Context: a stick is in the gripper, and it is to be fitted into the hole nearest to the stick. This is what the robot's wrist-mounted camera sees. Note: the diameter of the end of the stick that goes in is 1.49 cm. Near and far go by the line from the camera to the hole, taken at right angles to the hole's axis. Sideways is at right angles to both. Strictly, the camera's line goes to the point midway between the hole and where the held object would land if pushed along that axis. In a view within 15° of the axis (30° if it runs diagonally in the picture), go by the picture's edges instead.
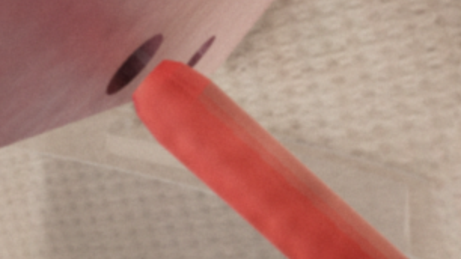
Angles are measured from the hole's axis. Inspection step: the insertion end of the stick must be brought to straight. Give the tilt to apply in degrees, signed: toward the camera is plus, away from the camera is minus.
-7°
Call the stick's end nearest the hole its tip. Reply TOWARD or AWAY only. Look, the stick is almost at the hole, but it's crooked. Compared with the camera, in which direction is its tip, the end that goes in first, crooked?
TOWARD
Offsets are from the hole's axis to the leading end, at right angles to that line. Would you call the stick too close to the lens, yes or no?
Yes
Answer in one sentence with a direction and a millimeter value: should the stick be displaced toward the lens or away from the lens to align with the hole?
It should be displaced 3.5 mm away from the lens.
